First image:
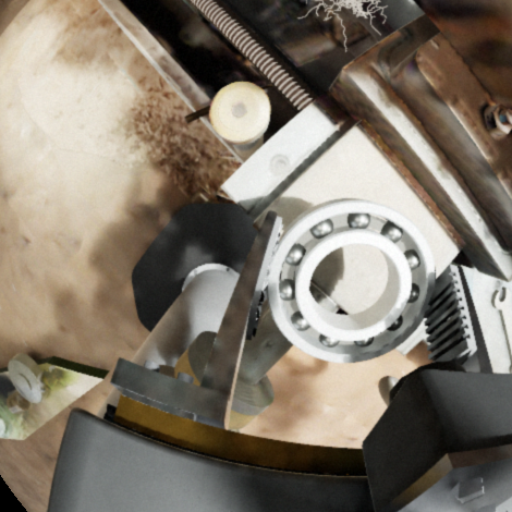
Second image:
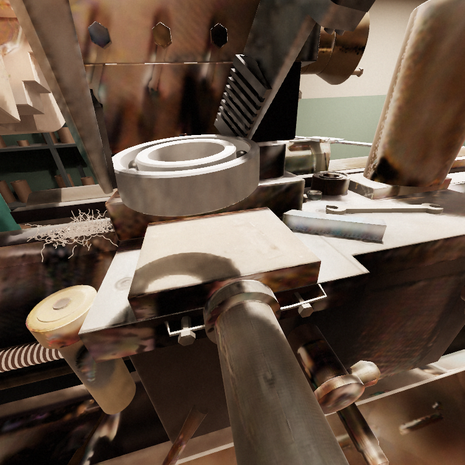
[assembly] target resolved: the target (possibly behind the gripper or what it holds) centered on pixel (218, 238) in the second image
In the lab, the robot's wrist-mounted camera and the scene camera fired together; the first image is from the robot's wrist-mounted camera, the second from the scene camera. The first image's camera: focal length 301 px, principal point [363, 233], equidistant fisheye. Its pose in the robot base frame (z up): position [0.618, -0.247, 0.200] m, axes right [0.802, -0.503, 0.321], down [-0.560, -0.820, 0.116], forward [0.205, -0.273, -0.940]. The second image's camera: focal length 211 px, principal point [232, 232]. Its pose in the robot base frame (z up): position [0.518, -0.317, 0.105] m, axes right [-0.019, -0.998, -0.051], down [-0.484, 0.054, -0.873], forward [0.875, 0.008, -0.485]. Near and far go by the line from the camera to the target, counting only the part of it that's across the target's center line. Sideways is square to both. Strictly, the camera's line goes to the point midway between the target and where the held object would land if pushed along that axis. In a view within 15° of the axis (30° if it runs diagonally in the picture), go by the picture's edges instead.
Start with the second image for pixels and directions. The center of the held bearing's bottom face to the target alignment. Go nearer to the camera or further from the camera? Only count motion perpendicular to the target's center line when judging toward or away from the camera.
further
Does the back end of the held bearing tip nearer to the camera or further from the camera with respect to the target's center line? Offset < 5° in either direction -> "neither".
nearer
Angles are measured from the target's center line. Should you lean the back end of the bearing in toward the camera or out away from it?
away
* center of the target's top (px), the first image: [373, 236]
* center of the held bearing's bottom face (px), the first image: [348, 276]
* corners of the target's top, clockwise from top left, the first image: [250, 225], [363, 117], [466, 244], [380, 342]
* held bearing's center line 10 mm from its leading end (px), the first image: [352, 284]
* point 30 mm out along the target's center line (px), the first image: [392, 243]
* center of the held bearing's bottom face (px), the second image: [192, 182]
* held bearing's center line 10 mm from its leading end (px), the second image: [189, 164]
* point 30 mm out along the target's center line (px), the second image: [215, 202]
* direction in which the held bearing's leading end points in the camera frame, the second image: [0.06, 0.81, 0.58]
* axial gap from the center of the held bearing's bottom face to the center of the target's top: 53.9 mm
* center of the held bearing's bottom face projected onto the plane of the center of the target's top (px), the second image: [204, 264]
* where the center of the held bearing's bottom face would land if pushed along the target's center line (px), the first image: [324, 254]
